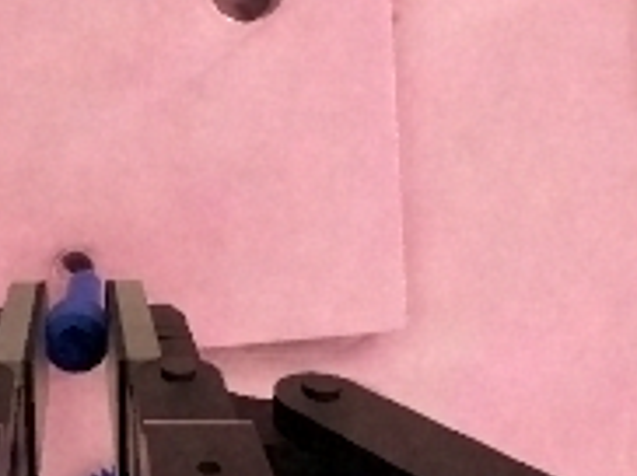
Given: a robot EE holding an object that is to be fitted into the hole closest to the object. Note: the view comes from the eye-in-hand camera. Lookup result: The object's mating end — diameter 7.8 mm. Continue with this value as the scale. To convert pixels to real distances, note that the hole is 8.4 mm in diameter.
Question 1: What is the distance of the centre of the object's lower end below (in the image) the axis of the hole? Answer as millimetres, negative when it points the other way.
0.5
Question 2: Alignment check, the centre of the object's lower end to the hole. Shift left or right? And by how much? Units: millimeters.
left, 2.7 mm
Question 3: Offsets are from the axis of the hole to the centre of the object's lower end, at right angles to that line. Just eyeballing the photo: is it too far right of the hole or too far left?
It's too far right.
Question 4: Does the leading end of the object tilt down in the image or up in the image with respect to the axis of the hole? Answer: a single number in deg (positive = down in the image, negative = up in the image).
-7
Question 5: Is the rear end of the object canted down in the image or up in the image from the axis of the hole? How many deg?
down, 7°
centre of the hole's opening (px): [75, 270]
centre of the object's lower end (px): [84, 286]
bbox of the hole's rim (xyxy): [57, 252, 93, 288]
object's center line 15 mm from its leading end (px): [79, 316]
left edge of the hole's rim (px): [56, 270]
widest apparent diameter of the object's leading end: 36 px
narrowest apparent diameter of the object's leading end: 34 px
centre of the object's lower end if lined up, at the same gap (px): [72, 284]
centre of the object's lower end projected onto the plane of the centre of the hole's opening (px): [86, 272]
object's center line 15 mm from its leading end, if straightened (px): [81, 307]
